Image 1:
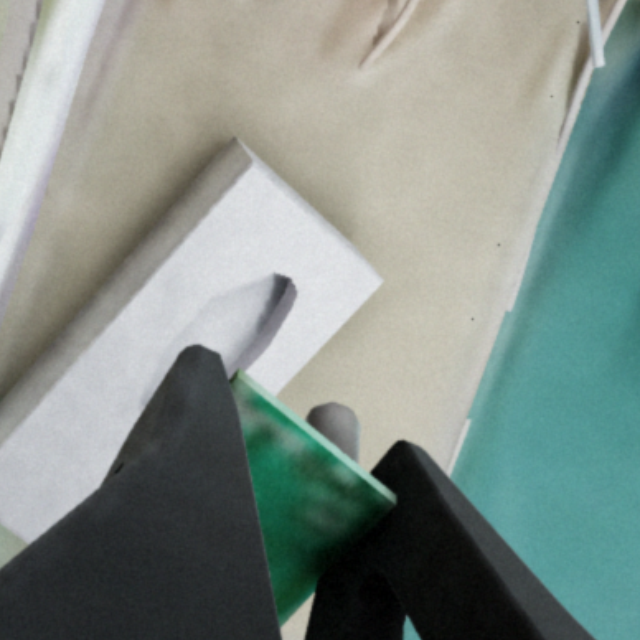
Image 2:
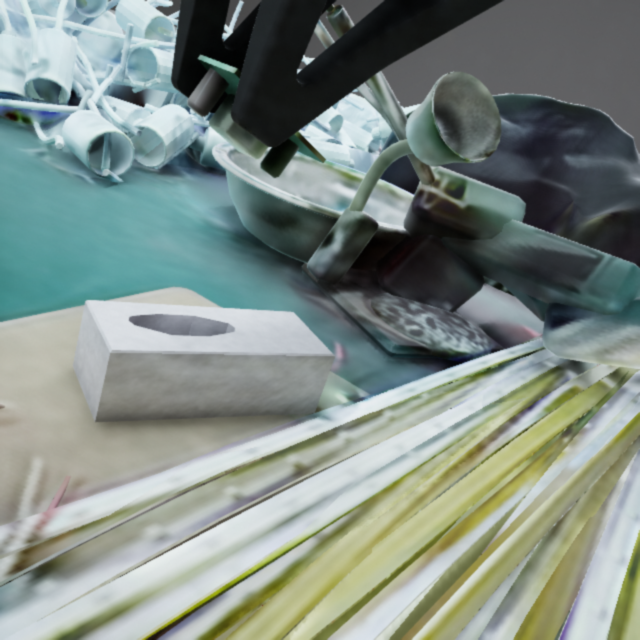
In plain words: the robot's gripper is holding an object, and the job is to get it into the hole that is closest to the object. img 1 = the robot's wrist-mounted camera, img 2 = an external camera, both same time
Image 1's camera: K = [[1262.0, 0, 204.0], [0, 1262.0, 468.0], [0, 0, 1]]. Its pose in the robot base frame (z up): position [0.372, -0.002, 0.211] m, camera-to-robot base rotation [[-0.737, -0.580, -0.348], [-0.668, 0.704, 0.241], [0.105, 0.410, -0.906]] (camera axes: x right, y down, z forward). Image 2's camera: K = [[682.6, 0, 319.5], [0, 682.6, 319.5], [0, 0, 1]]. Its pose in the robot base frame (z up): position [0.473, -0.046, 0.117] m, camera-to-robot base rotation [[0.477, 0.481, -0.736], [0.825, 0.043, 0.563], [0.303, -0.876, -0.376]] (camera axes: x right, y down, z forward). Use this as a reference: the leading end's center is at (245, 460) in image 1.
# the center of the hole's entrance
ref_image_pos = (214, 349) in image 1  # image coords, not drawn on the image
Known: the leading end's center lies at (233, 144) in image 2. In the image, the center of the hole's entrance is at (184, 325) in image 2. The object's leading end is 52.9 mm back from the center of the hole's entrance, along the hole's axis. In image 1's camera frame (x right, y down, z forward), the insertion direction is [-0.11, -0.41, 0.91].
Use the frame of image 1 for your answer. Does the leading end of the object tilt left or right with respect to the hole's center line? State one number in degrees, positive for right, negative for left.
17
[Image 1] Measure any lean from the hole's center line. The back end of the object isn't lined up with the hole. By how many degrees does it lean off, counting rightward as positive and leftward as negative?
-17°
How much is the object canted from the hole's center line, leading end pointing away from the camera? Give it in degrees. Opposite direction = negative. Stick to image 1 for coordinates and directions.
-21
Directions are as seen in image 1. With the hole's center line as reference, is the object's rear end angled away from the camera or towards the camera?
Away
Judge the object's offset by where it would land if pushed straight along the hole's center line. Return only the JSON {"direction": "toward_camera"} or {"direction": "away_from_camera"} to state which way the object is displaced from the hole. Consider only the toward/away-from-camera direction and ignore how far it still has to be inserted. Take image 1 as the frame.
{"direction": "toward_camera"}
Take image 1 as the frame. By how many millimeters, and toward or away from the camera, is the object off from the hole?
6.0 mm toward the camera.
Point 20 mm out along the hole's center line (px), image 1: (230, 397)
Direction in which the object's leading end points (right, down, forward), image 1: [0.08, -0.76, 0.65]
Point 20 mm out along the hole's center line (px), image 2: (201, 259)
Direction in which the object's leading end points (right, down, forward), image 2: [-0.55, 0.83, -0.02]
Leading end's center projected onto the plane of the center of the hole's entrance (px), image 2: (183, 334)
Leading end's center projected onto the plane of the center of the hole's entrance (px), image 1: (197, 315)
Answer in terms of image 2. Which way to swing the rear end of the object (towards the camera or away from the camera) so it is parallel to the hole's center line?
Towards
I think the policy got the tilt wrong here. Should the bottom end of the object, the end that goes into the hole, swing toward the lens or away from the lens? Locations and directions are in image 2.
away
